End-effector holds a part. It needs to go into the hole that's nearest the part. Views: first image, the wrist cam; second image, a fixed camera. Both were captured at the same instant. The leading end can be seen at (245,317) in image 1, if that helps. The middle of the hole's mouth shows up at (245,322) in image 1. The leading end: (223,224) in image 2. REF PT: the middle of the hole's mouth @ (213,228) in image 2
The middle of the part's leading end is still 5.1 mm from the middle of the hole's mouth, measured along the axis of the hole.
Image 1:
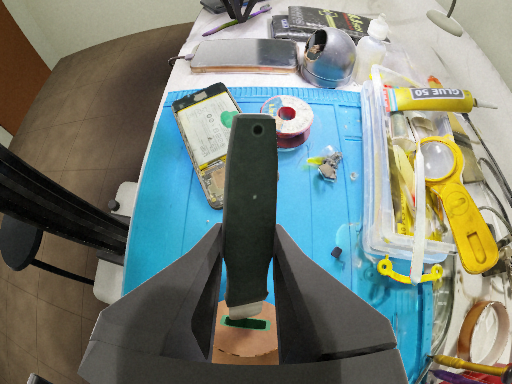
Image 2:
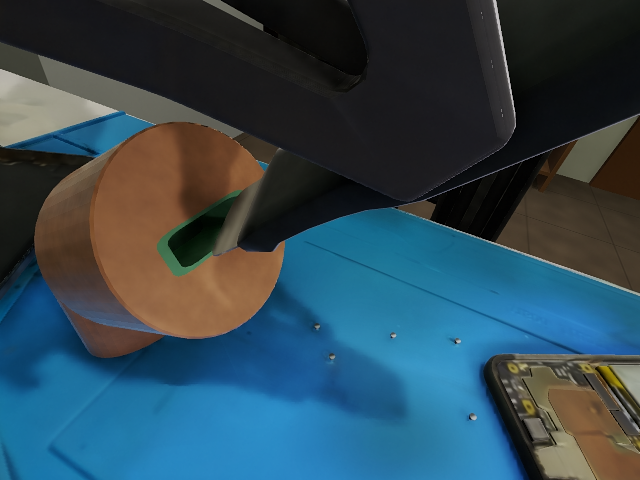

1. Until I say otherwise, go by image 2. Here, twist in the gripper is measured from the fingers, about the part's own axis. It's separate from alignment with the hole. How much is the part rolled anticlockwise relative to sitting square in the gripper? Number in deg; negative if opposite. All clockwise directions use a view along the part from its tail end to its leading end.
19
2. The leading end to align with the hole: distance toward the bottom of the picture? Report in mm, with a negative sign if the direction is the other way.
0.5
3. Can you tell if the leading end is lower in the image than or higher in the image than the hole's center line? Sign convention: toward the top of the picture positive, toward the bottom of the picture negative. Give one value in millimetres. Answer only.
0.5
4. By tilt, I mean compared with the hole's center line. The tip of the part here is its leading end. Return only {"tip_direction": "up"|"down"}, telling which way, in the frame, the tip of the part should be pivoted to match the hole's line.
{"tip_direction": "up"}
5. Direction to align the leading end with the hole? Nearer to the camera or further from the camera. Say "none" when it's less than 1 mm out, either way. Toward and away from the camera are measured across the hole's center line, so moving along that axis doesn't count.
none
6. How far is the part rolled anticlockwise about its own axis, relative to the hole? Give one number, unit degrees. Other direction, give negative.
26
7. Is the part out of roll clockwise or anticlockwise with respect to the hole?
Anticlockwise
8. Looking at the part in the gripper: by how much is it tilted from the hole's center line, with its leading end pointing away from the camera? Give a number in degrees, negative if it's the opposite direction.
5
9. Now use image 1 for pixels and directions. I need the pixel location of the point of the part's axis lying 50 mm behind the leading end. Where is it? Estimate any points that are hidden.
(248,258)
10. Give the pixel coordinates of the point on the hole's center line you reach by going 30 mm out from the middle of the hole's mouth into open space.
(247,286)
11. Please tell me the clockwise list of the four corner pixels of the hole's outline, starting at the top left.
(226,315), (266,320), (265,330), (223,324)
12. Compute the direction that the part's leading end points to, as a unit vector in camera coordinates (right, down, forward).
[-0.05, 0.92, 0.38]
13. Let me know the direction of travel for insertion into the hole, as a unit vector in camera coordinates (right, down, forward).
[-0.06, 0.98, 0.20]
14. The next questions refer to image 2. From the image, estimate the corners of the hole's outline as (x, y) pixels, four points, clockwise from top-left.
(164,239), (237,192), (251,220), (184,271)
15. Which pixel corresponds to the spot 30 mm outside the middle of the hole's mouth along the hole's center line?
(294,213)
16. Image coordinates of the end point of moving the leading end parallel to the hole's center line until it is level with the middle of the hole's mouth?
(212,227)
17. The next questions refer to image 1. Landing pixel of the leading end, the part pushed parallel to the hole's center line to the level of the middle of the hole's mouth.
(245,323)
